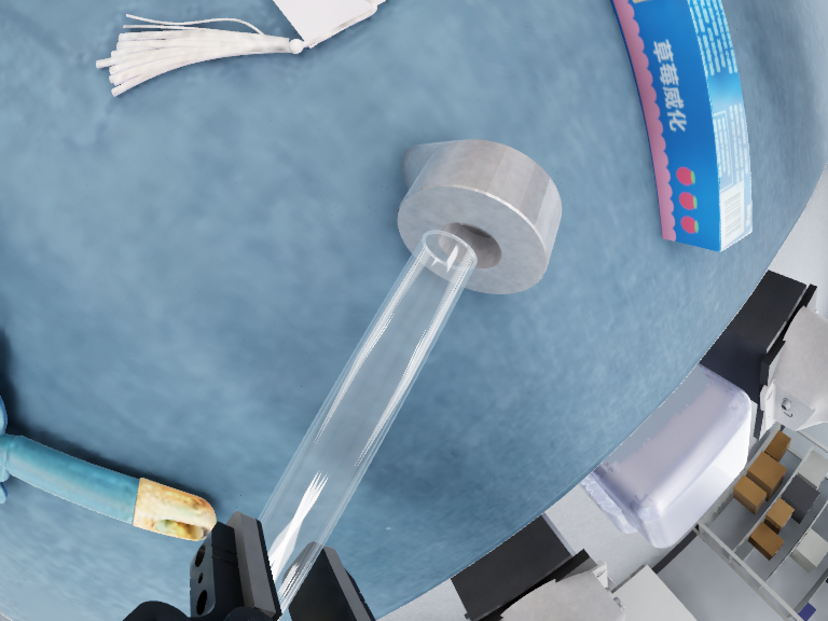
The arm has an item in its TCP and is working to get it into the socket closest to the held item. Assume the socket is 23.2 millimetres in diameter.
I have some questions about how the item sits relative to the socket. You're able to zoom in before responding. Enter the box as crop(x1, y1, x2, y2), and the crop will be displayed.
crop(290, 150, 590, 450)
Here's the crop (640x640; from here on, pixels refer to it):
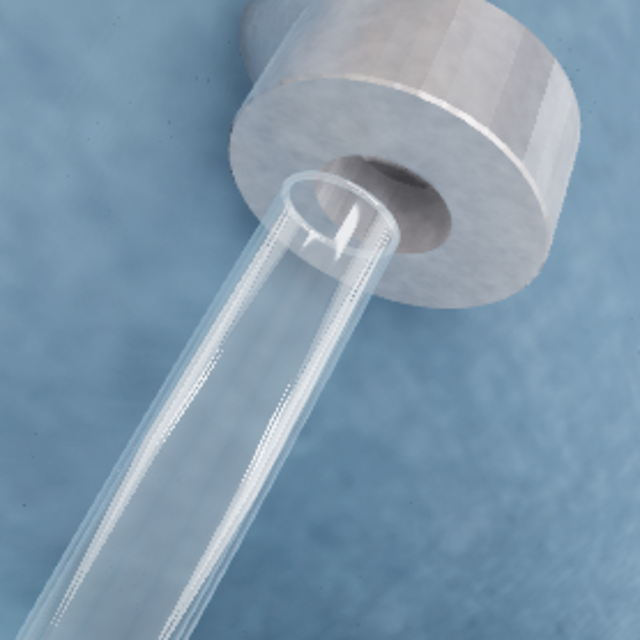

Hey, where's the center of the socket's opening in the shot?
[382, 207]

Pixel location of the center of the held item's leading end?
[341, 213]

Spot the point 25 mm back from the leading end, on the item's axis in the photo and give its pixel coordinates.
[267, 345]

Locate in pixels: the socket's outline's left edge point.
[315, 176]

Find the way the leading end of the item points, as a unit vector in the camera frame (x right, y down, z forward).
[0.46, -0.82, 0.33]

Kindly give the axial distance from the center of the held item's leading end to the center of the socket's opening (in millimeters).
5.0

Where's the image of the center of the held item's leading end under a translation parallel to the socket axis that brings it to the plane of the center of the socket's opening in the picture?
[352, 190]

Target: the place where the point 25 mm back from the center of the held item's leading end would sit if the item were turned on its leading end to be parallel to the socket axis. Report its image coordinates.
[278, 344]

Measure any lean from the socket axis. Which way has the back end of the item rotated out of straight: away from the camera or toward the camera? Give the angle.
Away from the camera, 5°

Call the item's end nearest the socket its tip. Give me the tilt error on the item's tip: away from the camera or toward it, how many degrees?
Toward the camera, 5°

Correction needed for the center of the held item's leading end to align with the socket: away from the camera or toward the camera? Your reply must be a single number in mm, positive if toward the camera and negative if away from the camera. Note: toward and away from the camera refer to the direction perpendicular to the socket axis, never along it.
-0.8

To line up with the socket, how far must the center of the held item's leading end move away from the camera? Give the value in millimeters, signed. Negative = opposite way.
0.8

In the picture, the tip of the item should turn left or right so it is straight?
left

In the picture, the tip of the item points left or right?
right

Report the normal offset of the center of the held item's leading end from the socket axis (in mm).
5.5
